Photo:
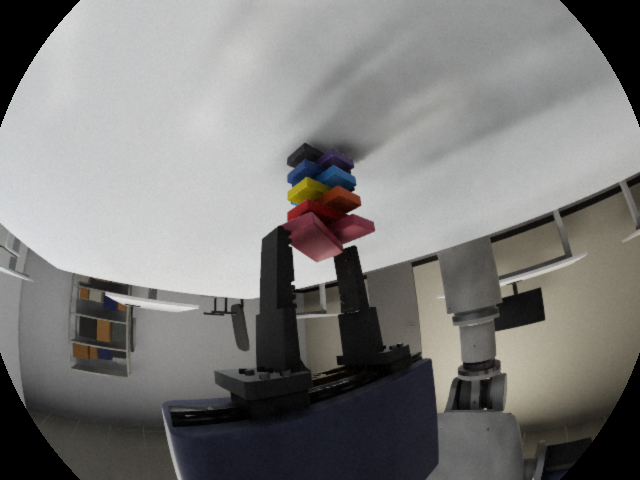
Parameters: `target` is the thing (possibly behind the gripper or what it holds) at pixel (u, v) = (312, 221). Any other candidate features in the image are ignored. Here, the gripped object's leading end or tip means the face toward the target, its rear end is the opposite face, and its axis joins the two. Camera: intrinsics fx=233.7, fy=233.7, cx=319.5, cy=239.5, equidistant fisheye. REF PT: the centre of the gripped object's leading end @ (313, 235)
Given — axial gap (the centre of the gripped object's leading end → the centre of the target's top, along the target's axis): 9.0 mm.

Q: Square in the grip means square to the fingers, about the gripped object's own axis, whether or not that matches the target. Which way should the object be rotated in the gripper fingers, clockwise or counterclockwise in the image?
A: Counterclockwise
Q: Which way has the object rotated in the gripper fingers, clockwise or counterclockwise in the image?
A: Clockwise
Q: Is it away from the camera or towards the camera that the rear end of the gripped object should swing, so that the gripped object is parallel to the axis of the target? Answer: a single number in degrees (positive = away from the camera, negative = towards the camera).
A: 8
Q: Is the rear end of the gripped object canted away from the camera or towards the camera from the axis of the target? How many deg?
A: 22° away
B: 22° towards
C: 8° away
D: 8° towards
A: D
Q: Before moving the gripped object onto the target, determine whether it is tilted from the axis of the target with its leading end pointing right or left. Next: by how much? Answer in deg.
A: Left, 7°
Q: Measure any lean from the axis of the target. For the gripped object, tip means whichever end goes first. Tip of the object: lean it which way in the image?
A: Right
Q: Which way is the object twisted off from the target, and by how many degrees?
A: Clockwise, 24°
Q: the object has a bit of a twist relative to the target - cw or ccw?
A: cw
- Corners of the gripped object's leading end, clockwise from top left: (277, 225), (311, 210), (342, 243), (314, 253)
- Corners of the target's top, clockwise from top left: (285, 222), (307, 208), (339, 219), (316, 231)
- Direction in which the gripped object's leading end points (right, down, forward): [-0.18, -0.86, 0.47]
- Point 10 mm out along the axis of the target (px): (313, 237)
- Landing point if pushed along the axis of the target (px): (312, 220)
